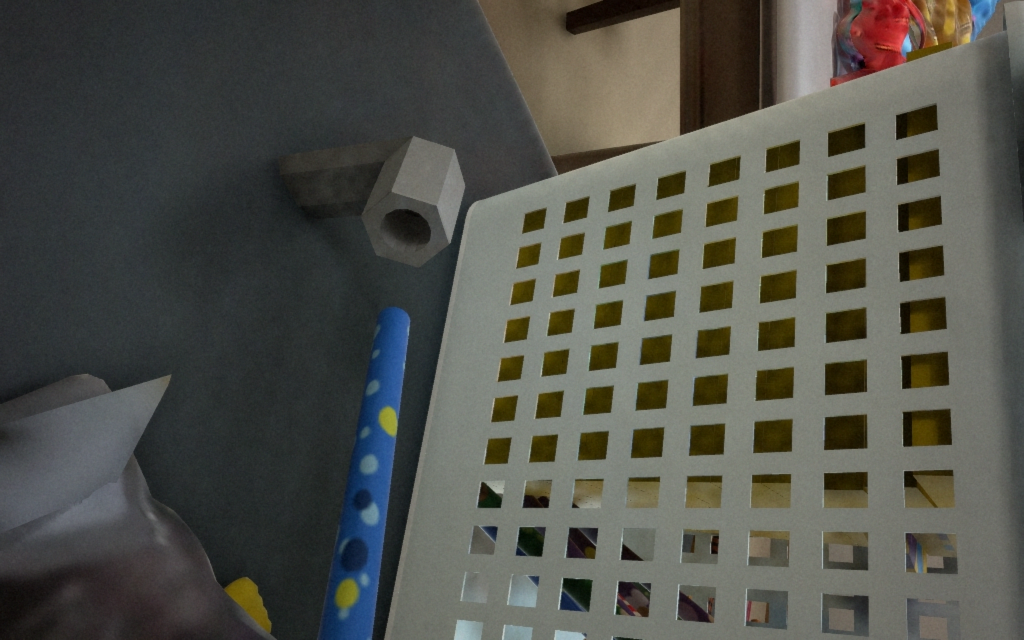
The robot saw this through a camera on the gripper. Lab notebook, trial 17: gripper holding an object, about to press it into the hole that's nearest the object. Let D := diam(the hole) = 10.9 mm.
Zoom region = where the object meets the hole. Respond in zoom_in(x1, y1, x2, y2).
zoom_in(230, 150, 530, 450)
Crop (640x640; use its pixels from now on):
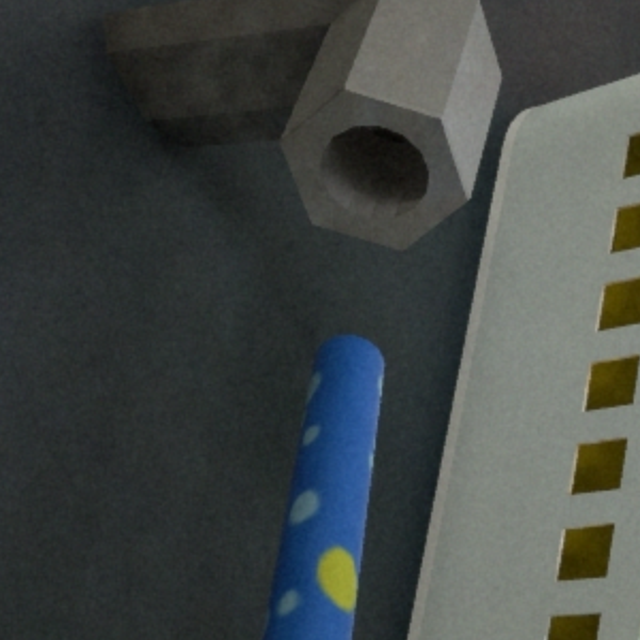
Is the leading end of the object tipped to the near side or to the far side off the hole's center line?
far side
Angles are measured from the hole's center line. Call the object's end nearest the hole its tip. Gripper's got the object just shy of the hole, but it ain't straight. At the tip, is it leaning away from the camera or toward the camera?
Away
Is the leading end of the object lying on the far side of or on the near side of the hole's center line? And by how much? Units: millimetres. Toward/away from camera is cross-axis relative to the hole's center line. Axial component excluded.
far side, 13.4 mm
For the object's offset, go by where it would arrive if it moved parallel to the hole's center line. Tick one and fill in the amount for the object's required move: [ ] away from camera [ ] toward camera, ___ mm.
Toward camera, 13.4 mm
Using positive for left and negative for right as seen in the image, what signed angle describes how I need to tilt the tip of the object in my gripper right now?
-4.6°
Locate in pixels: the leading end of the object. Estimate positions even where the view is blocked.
[349, 364]
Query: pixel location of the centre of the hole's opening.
[374, 172]
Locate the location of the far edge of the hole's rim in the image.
[360, 215]
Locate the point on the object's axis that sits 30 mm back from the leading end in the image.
[319, 557]
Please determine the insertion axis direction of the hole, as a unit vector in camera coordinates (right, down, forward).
[0.09, -0.62, 0.78]
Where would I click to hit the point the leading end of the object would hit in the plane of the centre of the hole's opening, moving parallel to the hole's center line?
[374, 285]
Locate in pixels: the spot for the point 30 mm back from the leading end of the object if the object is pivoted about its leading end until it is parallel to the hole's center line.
[278, 586]
